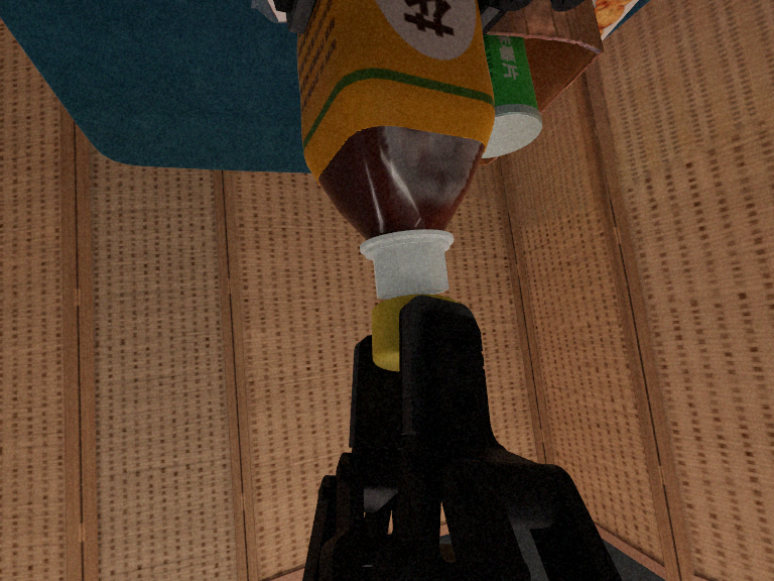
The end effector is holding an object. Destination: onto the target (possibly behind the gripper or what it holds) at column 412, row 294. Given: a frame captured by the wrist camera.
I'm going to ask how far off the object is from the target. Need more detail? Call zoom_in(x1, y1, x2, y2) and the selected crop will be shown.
zoom_in(320, 240, 470, 390)
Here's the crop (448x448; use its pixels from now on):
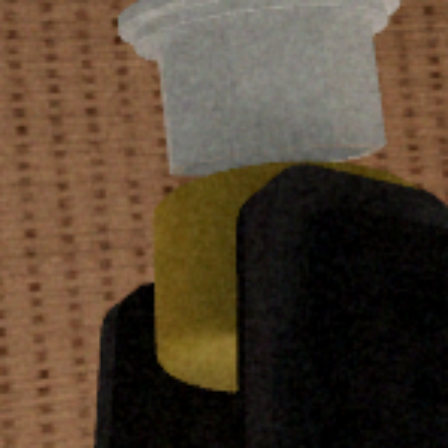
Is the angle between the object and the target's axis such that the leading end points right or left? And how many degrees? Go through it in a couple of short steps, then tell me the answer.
Leading end at (288,215)
10 mm back along its center line: (293,298)
If it were straight, that would be at (298,302)
The difference has a component of 4.5 px left
At about 8.95 px/mm, that's 4.5 / 8.95 = 0.5 mm
Its rear end leans asin(0.5 / 10) = 3° that way, so its leading end points right
Answer: right, 3 degrees
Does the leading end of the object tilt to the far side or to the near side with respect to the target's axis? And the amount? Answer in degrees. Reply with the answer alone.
far side, 18 degrees
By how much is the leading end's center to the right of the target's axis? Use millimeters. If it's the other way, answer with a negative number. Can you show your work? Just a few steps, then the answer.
Leading end at (288,215), target at (275,161)
Gap along the axis ≈ 6.3 mm
Pushed straight on, it lands at (281,160)
Its miss has a component of 6.1 px right
Scale that way ≈ 8.73 px/mm
Offset = 6.1 / 8.73 = 0.7 mm
Answer: +0.7
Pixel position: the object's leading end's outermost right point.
(425,206)
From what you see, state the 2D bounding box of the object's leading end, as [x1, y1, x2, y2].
[152, 159, 425, 260]
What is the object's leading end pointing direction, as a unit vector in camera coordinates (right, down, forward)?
[-0.03, -0.91, 0.42]
